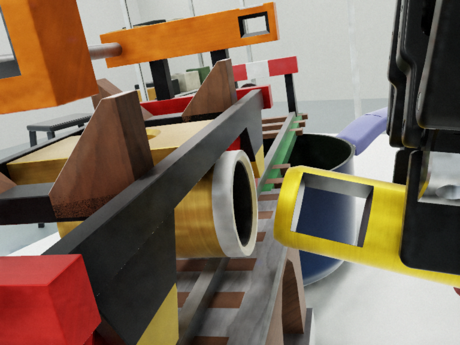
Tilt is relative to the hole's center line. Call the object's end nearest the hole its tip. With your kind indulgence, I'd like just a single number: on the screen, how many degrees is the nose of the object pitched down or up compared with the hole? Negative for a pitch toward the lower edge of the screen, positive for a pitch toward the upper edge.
+15°
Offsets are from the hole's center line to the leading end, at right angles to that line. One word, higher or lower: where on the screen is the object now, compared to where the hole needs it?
lower
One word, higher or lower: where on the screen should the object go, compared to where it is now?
higher
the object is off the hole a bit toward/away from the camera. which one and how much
away, 5.8 mm
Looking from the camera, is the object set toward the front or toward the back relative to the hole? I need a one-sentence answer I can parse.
It is set toward the back.
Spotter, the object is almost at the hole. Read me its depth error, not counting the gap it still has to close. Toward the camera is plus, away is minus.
-5.8 mm
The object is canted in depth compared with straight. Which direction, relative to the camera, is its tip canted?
Toward the camera
